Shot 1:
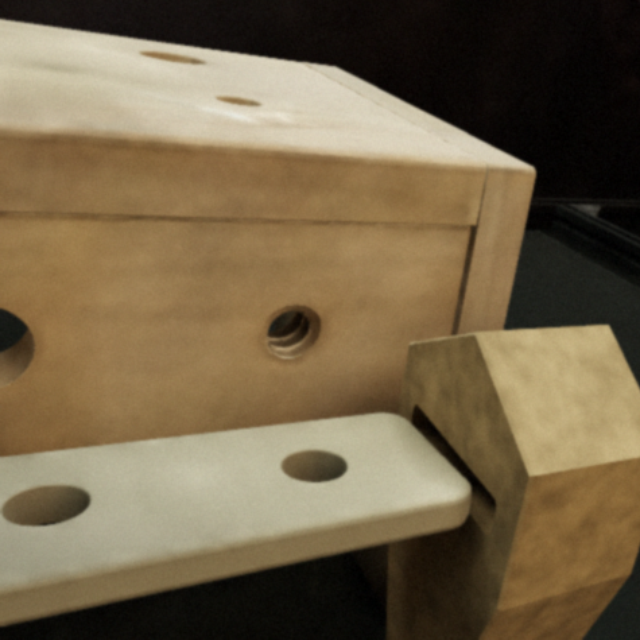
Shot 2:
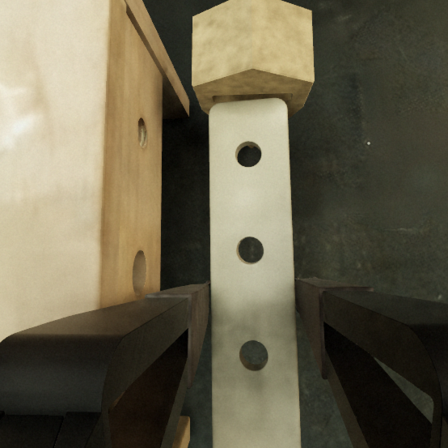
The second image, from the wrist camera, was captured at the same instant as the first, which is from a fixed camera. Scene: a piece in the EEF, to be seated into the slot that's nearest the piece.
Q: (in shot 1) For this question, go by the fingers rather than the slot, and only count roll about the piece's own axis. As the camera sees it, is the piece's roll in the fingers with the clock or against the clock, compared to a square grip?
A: against the clock
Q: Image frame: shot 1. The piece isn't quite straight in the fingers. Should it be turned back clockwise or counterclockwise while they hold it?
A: It should be turned back clockwise, 5 degrees.
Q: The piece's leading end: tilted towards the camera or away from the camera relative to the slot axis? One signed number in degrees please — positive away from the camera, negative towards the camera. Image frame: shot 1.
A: 1
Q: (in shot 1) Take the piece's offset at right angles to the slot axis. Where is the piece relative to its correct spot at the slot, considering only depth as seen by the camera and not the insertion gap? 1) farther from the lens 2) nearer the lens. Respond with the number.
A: 1
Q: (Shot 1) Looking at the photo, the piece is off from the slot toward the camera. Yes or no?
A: No
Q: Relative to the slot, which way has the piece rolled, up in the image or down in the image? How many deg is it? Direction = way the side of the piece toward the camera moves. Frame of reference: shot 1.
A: up, 5°
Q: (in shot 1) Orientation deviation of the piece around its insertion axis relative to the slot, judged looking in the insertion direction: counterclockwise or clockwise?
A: counterclockwise
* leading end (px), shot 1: (437, 463)
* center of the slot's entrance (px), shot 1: (449, 465)
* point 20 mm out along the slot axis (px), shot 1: (336, 483)
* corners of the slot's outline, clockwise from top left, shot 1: (414, 401), (497, 502), (489, 539), (409, 434)
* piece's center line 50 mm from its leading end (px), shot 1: (110, 516)
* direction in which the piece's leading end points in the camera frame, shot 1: [0.83, -0.04, 0.56]
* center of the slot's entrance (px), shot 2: (252, 97)
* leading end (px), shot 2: (248, 101)
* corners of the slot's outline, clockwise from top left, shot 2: (211, 95), (293, 92), (291, 99), (213, 102)
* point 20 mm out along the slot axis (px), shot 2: (252, 147)
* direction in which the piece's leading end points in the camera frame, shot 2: [-0.01, -0.99, 0.14]
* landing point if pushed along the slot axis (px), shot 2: (247, 98)
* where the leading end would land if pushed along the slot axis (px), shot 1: (444, 462)
